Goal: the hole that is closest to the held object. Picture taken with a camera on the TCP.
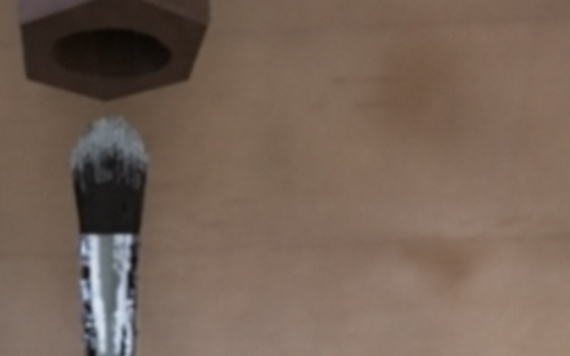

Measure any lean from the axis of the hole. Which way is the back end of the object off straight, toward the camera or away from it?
Away from the camera, by 17.3°.
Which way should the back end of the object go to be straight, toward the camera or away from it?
Toward the camera, by 17.3°.
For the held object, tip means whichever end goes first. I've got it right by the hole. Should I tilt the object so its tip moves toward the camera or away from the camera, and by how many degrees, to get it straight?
Tip away from the camera, 17.3°
